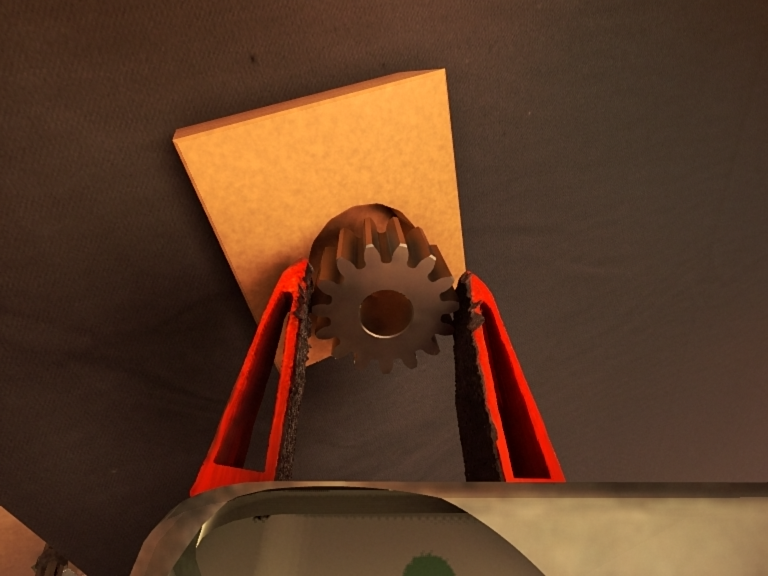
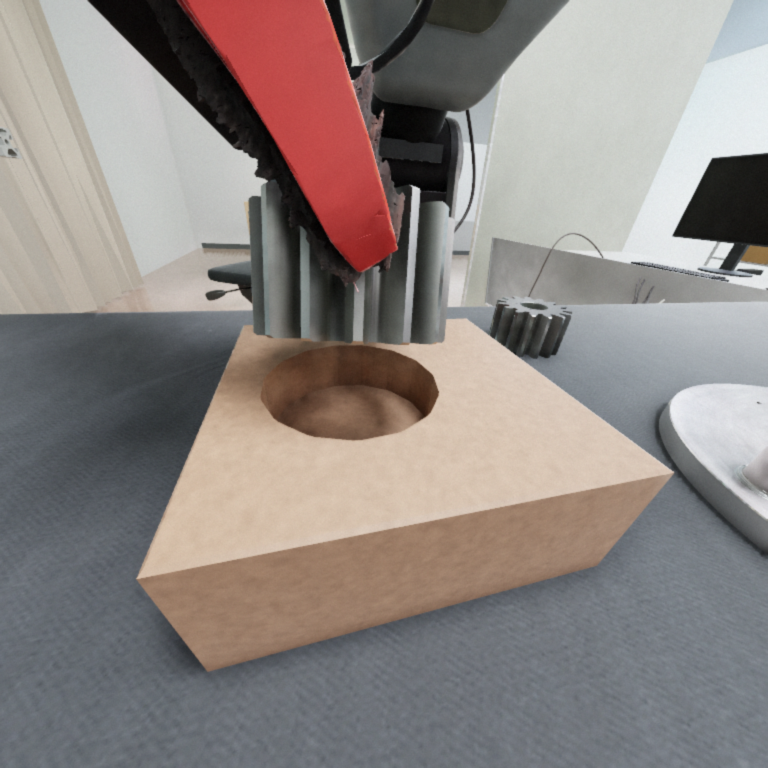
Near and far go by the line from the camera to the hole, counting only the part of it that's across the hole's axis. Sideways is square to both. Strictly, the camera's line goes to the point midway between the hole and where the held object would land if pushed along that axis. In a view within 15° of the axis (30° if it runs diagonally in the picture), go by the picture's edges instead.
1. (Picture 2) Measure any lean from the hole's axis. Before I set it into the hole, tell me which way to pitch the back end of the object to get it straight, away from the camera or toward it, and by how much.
Toward the camera by 20°
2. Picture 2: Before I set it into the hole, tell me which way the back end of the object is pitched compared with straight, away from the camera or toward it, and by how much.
Away from the camera by 20°
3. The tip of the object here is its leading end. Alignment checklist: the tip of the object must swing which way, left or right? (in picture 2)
right
